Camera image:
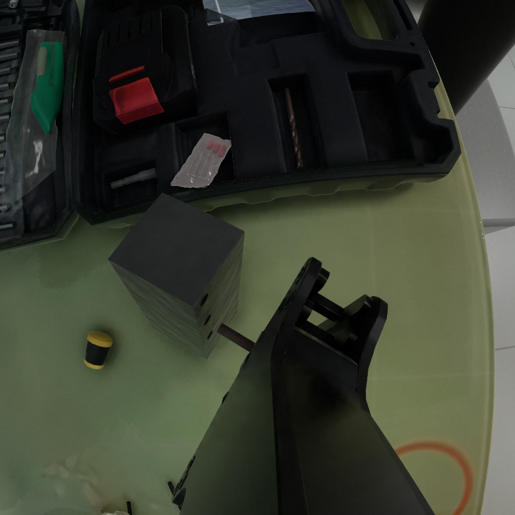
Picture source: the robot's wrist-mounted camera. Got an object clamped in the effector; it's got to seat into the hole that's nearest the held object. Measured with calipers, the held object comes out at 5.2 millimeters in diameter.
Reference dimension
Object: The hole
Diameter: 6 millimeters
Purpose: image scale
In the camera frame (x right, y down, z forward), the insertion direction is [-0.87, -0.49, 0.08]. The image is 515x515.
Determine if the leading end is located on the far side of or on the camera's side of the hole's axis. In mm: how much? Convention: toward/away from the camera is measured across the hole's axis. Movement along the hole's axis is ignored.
Unclear from this view: somewhere between 2.0 mm to the camera's side and 9.0 mm to the far side. I'd look again from closer, or from another side.
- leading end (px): [219, 327]
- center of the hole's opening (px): [207, 320]
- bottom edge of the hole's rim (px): [204, 325]
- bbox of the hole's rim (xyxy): [204, 314, 210, 325]
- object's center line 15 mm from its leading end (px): [246, 343]
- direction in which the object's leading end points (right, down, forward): [-0.85, -0.52, 0.06]
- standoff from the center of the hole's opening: 7.0 mm
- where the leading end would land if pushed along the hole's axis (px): [207, 320]
